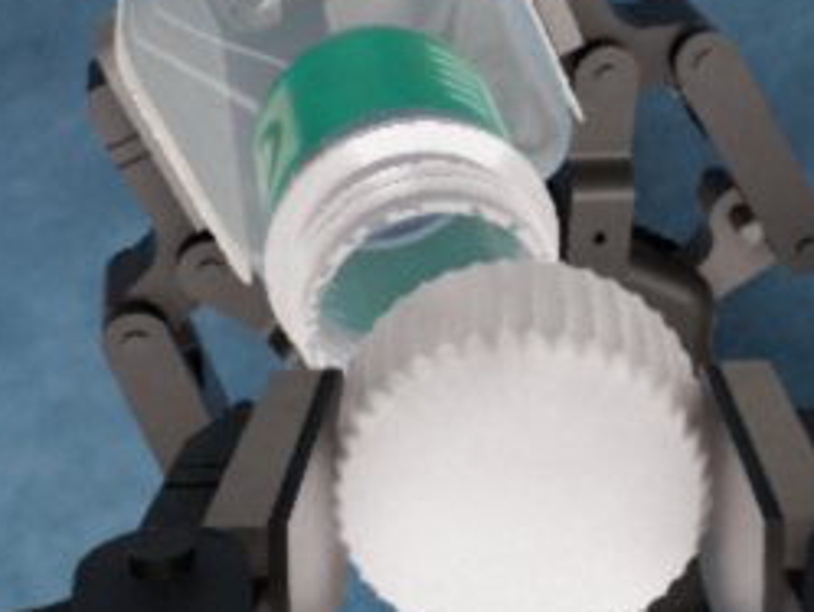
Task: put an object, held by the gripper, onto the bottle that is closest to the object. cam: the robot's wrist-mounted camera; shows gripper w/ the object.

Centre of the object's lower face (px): (519, 414)
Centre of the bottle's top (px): (434, 317)
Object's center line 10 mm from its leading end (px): (520, 477)
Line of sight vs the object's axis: 36°
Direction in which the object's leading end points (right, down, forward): [-0.01, -0.35, 0.94]
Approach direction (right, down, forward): [-0.24, -0.34, 0.91]
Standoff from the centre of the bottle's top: 25.5 mm
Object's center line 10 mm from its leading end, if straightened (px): (544, 475)
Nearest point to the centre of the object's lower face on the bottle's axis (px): (479, 449)
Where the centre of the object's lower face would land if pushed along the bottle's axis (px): (469, 286)
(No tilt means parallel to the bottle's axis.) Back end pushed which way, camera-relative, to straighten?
Away from the camera.
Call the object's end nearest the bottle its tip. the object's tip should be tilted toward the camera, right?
yes
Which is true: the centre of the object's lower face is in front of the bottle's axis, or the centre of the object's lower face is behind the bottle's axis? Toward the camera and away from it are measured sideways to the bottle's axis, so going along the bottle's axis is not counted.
In front
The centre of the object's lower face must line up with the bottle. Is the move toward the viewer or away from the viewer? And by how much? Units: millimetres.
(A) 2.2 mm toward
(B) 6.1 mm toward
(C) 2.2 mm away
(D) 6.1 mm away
C
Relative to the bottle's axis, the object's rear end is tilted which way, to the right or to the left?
Left
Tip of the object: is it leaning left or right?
Right.
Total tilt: 13°
